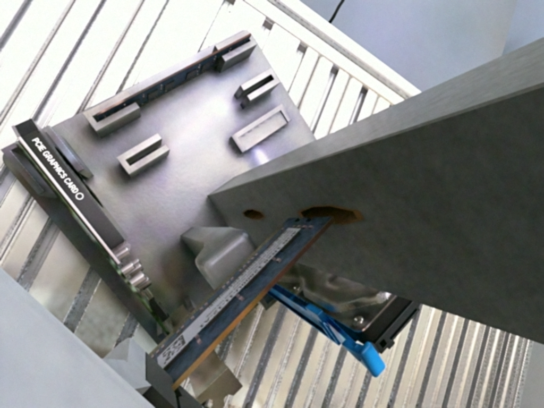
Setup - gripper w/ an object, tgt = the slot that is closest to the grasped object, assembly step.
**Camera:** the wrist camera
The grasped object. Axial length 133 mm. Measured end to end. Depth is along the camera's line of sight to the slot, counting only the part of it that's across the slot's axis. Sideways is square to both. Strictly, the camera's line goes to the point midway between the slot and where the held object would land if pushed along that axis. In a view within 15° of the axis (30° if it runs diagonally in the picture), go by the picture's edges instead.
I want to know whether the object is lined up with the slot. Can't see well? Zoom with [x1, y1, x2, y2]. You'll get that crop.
[110, 108, 410, 408]
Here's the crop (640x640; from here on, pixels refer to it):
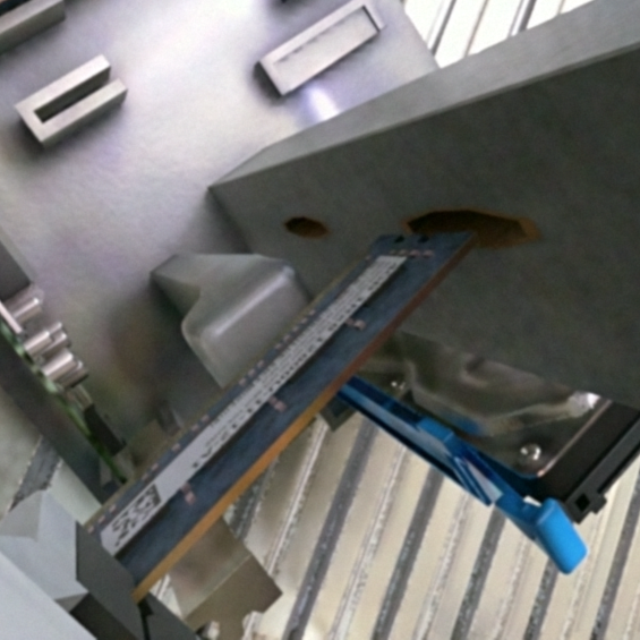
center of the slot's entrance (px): (457, 227)
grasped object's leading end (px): (424, 236)
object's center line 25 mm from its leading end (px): (313, 348)
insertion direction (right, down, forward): [0.76, -0.57, 0.31]
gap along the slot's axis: 4.3 mm
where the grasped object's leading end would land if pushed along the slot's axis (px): (443, 220)
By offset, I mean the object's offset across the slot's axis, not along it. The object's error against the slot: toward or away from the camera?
Away
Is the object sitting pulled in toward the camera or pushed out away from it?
Pushed out away from the camera, 2.4 mm.
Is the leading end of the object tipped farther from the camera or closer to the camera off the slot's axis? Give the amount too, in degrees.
1° farther
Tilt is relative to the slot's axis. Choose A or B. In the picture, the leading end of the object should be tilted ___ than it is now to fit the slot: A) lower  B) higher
A
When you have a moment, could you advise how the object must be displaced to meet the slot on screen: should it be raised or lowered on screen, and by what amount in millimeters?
Lowered, 2.3 mm
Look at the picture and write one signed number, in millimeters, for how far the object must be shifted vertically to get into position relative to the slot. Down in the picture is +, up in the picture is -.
+2.3 mm
